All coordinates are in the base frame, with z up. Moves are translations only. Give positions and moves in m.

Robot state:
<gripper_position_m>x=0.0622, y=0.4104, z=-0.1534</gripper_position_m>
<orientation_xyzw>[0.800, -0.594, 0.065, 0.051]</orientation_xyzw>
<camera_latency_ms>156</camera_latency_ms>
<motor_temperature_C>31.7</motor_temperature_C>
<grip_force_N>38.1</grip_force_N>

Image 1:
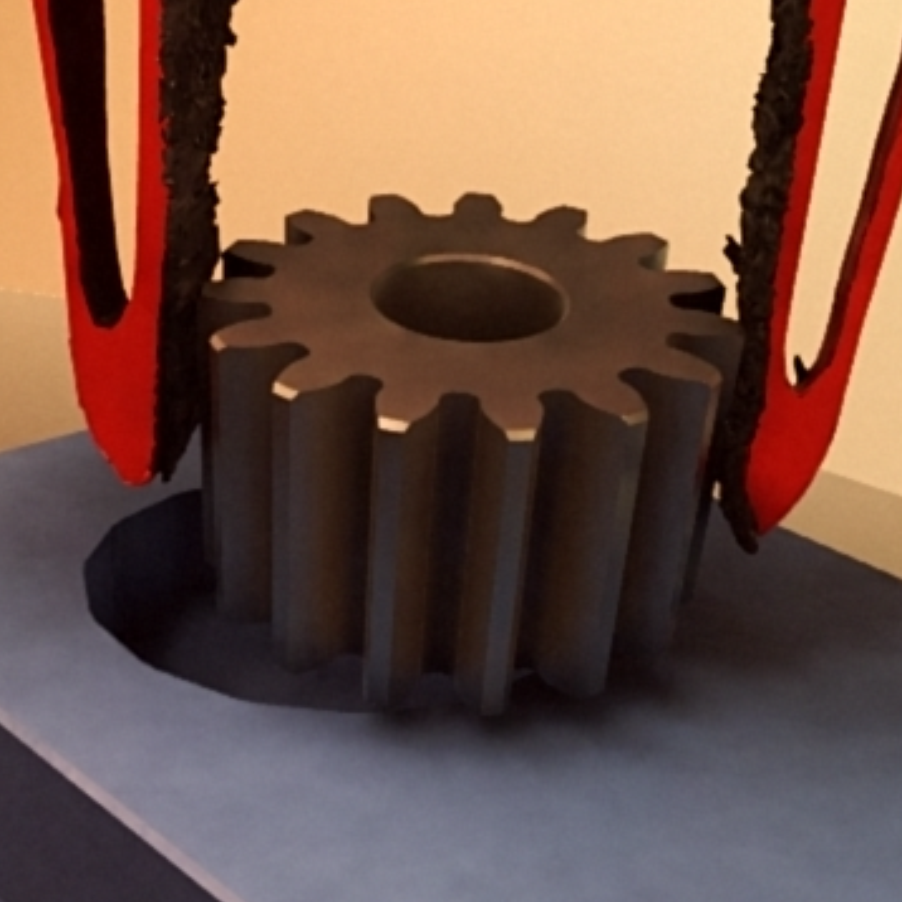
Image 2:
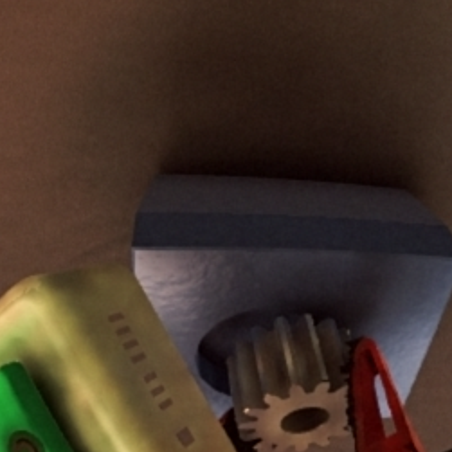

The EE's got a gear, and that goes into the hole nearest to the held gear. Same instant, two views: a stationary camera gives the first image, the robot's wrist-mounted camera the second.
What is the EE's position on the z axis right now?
-0.1534
